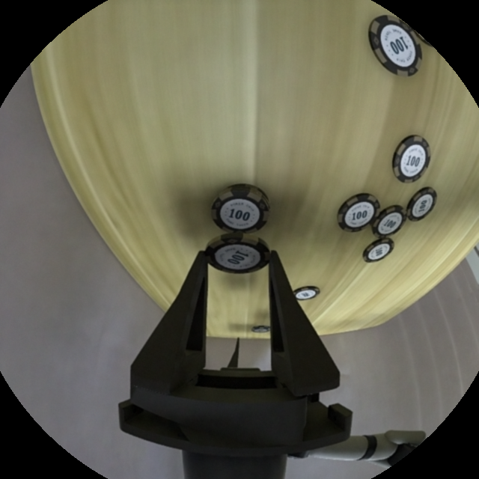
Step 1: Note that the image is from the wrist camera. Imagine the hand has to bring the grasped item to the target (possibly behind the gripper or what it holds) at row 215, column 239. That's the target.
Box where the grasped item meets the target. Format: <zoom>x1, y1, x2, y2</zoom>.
<zoom>160, 160, 310, 310</zoom>
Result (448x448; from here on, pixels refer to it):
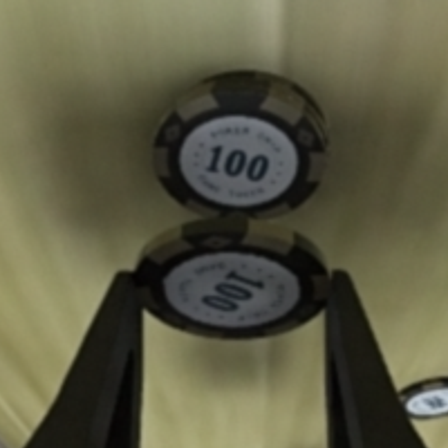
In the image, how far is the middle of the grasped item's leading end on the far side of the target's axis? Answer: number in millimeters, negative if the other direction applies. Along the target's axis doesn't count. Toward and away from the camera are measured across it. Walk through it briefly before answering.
Leading end at (232, 280), target at (238, 164)
Gap along the axis ≈ 28.6 mm
Pushed straight on, it lands at (238, 184)
Its miss has a component of 19.8 px further from the camera
Scale that way ≈ 3.17 px/mm
Offset = 19.8 / 3.17 = 6.2 mm
Answer: 6.2
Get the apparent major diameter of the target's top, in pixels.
173
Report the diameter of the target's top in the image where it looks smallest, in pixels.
132
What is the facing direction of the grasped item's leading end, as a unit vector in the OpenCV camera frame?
[0.02, -0.79, 0.62]
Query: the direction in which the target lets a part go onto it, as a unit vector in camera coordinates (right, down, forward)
[0.04, -0.75, 0.66]
